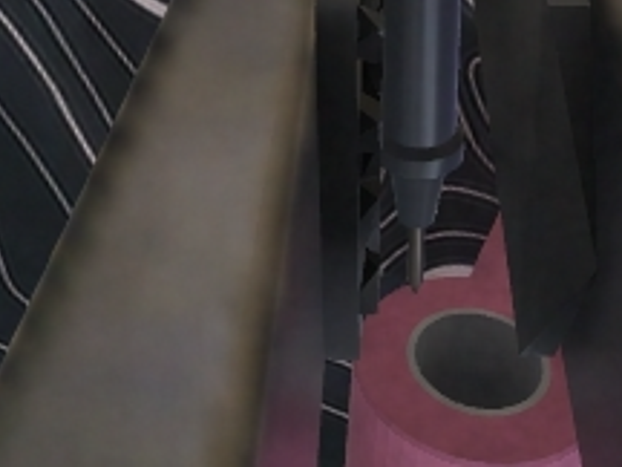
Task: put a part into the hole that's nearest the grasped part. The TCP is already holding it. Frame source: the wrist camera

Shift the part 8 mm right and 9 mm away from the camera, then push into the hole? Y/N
No. Swing the part's rear end 3° right and 6° away from the camera, pivoting on its leading end. Then make that move, and push it straight in.
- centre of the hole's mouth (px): (478, 357)
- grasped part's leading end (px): (414, 295)
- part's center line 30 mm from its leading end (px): (419, 47)
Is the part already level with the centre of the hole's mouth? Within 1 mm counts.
no
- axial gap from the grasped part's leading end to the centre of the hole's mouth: 13 mm
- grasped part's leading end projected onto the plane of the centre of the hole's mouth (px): (406, 404)
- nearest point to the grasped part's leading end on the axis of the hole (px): (487, 256)
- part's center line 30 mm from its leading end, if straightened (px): (435, 36)
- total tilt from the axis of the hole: 6°
